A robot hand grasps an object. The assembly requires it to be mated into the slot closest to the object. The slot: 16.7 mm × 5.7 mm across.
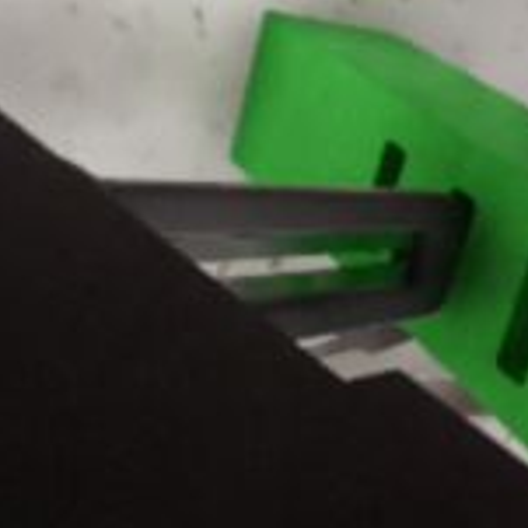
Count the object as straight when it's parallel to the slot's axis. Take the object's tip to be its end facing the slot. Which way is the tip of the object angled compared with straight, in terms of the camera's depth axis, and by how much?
Away from the camera, 22°
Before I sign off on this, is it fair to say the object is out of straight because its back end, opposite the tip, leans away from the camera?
No
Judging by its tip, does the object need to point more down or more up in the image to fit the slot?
down
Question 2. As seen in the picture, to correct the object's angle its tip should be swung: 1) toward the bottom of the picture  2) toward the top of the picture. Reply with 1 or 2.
1
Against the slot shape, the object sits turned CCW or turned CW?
CCW
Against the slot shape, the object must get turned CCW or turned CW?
CW
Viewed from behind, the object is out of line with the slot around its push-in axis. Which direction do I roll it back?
Clockwise
